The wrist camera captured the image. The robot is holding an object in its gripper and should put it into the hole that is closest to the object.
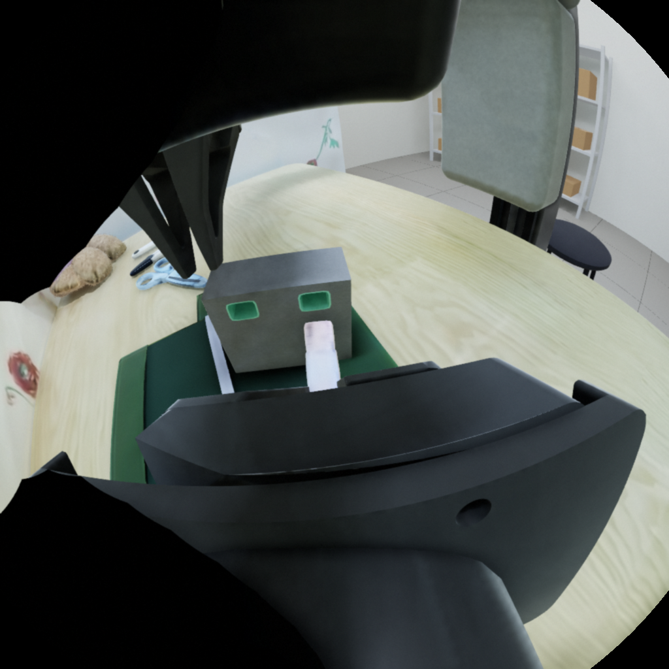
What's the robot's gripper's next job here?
Tilt the object's tail end 4° toward the viewer, pivoting on its leading end. Shift the object 4.3 mm toward the viewer. Then slide it straight in.
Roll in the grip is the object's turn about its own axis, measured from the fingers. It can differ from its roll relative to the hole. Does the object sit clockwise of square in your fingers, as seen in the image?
Yes
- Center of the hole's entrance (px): (314, 301)
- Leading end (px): (318, 324)
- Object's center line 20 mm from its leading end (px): (321, 356)
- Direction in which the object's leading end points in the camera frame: [-0.11, -0.77, 0.63]
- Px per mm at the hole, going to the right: 1.8
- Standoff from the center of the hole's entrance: 14.2 mm
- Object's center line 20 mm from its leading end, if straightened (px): (321, 354)
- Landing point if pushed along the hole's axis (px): (315, 307)
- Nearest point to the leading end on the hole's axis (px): (316, 319)
